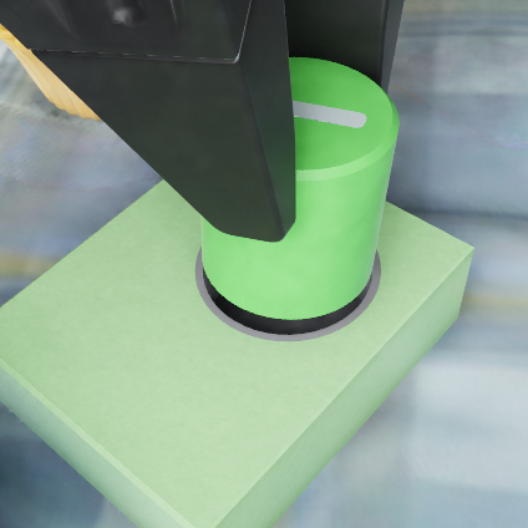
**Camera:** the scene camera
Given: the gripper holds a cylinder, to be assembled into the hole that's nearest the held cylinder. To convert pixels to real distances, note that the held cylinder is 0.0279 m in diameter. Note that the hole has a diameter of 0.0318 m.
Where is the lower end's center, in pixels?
(286, 257)
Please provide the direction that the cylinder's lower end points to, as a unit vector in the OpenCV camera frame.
[0.03, 0.68, 0.73]
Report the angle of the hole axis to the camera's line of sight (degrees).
40.4 degrees
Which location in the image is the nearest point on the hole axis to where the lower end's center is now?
(286, 206)
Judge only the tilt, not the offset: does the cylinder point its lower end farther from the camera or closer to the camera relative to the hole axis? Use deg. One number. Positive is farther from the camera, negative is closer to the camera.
-2.8
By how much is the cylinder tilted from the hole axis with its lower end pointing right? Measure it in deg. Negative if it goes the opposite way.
-3.5
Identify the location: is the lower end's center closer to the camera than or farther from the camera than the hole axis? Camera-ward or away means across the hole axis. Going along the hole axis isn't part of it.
closer
